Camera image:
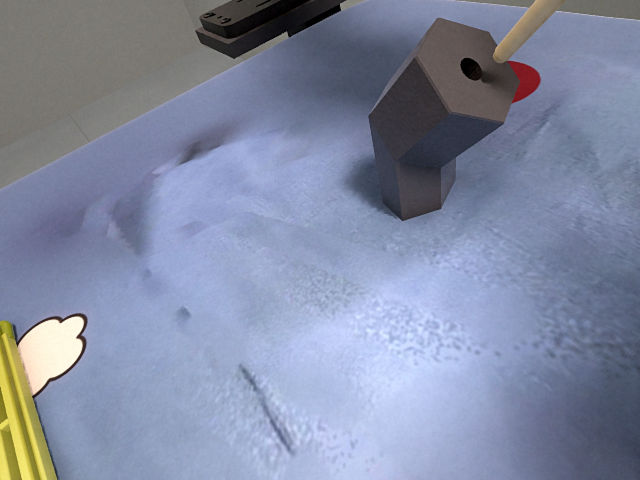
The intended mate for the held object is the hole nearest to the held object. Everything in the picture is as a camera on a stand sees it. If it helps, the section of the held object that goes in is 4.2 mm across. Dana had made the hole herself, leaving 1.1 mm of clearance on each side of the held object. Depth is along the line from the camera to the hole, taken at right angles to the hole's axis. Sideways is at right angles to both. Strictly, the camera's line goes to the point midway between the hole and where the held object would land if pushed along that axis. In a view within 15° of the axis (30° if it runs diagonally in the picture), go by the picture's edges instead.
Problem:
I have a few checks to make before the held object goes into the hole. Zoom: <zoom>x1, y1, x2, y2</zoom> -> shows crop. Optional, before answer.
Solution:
<zoom>460, 20, 570, 130</zoom>
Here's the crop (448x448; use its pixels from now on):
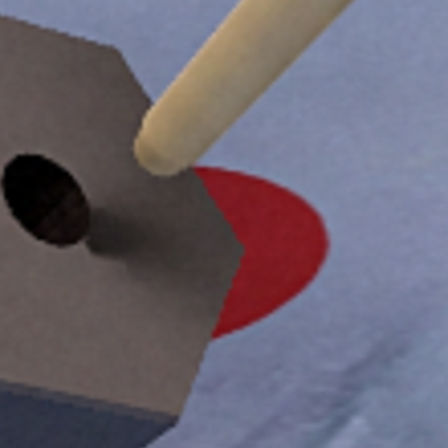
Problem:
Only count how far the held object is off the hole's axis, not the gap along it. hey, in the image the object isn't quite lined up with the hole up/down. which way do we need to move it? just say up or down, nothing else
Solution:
up
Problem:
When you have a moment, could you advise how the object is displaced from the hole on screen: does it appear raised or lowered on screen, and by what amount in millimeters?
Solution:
Lowered, 2.6 mm
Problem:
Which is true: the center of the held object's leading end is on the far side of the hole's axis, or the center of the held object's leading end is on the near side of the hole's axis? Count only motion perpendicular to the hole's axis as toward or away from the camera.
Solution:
Far side
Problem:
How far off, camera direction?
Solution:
1.4 mm too far from the camera.
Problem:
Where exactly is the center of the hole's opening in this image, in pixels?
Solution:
[46, 200]
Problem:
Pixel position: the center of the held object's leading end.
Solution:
[154, 156]
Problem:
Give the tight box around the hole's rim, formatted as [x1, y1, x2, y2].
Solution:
[1, 153, 90, 246]
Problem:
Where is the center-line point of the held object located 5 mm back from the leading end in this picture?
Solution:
[219, 85]
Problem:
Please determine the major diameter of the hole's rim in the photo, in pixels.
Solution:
108
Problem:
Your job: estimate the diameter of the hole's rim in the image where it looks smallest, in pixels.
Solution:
72
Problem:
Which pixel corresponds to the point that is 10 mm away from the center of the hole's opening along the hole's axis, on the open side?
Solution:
[173, 76]
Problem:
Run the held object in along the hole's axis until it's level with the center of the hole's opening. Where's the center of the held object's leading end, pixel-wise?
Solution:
[85, 220]
